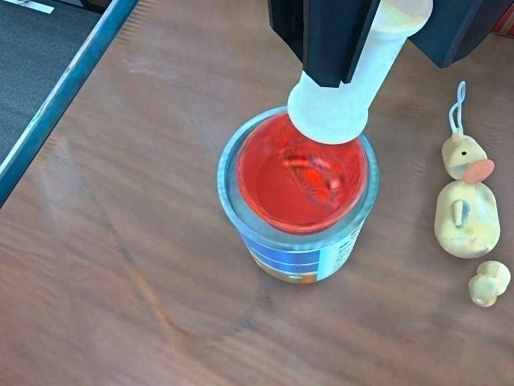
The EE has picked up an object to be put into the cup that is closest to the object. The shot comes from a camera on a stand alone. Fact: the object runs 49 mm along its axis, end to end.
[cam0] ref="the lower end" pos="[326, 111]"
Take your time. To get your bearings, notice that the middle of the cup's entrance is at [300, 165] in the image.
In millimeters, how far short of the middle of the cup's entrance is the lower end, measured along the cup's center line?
5.2 mm
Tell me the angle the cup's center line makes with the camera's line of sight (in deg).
26°
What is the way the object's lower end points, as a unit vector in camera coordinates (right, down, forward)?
[-0.10, 0.44, 0.89]
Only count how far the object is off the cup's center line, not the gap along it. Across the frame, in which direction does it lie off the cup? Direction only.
right
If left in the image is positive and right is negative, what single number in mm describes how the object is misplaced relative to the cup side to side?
-9.0 mm
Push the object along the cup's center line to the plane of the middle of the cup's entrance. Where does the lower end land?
[326, 118]
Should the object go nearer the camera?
Yes
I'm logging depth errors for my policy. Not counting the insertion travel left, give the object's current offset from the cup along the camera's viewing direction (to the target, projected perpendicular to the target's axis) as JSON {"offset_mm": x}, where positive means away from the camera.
{"offset_mm": 19.4}
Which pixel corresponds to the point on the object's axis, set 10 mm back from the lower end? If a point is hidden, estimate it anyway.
[334, 92]
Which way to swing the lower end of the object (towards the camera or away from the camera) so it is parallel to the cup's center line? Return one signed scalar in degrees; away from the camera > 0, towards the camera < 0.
5
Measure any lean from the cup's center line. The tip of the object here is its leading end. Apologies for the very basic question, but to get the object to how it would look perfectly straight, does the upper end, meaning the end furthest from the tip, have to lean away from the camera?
No
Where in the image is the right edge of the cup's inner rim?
[361, 166]
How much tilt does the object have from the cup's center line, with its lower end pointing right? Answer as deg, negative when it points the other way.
-12
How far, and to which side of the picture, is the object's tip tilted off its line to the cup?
12° to the left
